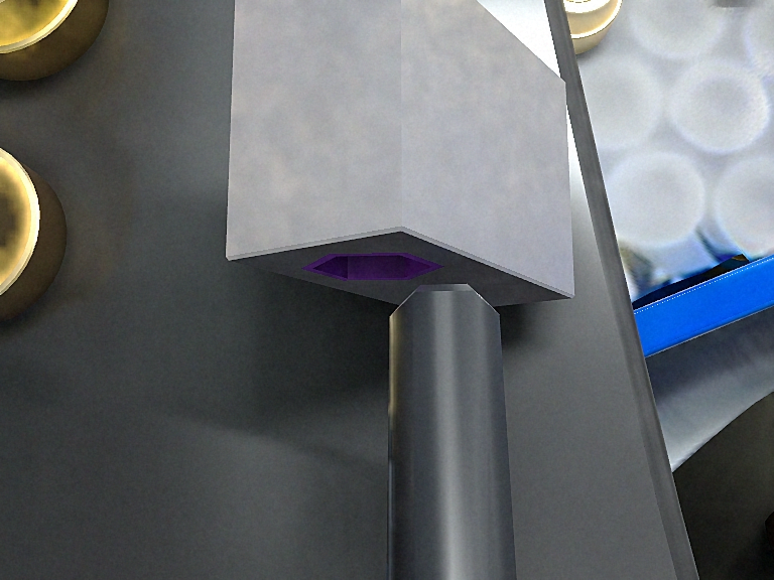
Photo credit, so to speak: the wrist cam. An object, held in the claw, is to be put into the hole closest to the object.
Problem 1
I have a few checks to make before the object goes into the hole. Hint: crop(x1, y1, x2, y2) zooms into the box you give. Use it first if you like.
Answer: crop(270, 120, 700, 550)
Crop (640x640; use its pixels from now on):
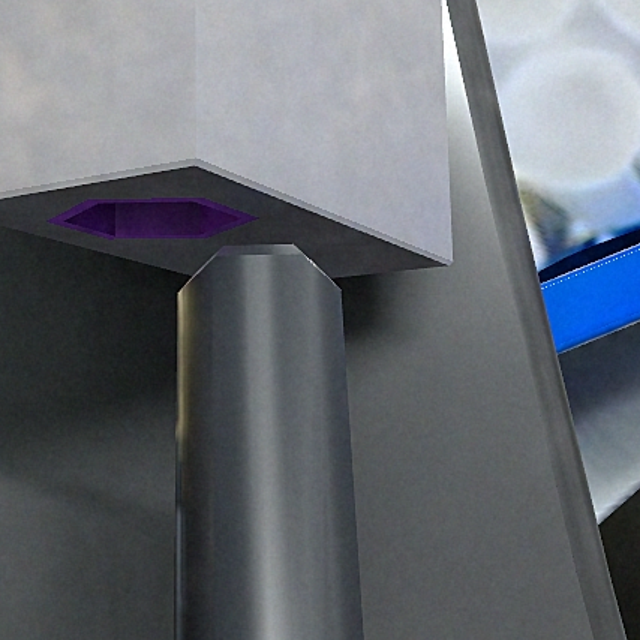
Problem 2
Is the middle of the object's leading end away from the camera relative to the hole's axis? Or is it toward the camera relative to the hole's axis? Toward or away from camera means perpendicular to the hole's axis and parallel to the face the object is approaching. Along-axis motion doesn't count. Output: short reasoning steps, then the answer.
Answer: Leading end at (258, 275), hole at (151, 219)
Gap along the axis ≈ 7.8 mm
Pushed straight in, it lands at (257, 203)
Its miss has a component of 16.2 px toward the camera
Scale that way ≈ 2.03 px/mm
Offset = 16.2 / 2.03 = 8.0 mm
Answer: Toward
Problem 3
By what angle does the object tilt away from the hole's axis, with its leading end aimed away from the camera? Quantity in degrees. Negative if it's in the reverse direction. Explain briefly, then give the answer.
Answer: If it were straight, the object would be seen about 80° from end-on
It's seen about 59° from end-on
Its tail end leans 80 - 59 = 21° toward the camera, so its leading end points away from the camera
Answer: 21
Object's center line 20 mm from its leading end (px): (263, 453)
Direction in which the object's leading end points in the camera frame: [0.01, -0.85, 0.53]
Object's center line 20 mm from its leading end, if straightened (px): (261, 468)
